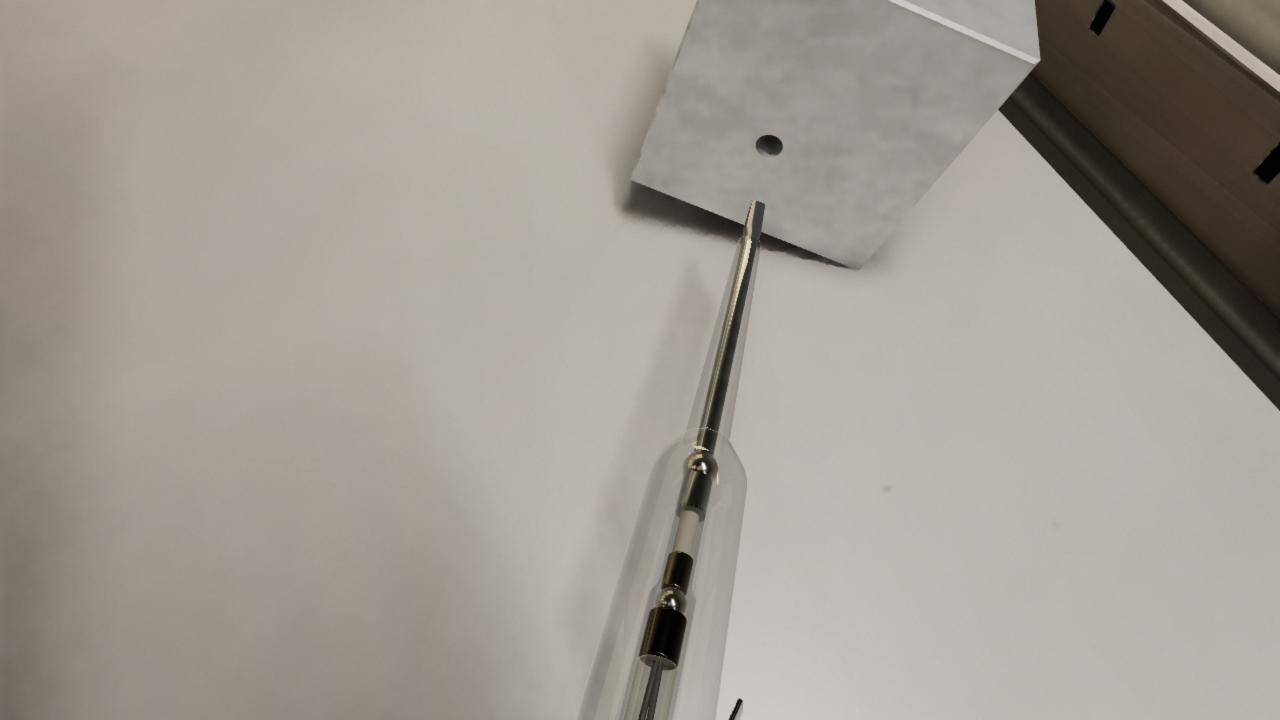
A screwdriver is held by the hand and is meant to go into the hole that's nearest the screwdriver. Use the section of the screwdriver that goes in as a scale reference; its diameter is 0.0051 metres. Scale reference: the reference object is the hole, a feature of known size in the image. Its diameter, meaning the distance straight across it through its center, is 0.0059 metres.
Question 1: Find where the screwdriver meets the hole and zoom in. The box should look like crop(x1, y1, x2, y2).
crop(650, 70, 950, 370)
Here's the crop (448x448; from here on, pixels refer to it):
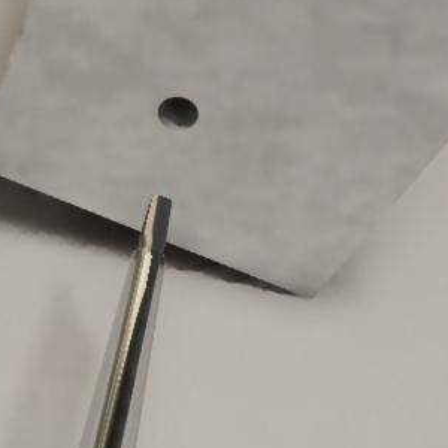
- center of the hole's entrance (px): (177, 113)
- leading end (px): (161, 197)
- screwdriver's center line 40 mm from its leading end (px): (116, 407)
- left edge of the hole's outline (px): (157, 109)
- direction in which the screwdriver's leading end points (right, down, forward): [0.23, -0.72, 0.66]
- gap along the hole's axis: 19 mm
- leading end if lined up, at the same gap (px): (157, 205)
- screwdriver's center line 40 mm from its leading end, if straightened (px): (108, 436)
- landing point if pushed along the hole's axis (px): (182, 105)
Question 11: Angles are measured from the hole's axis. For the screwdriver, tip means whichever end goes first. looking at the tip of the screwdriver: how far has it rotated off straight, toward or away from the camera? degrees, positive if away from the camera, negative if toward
+7°
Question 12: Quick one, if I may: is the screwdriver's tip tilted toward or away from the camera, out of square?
Away
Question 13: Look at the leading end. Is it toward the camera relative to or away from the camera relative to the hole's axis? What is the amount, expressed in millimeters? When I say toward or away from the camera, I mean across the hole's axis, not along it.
toward, 2 mm
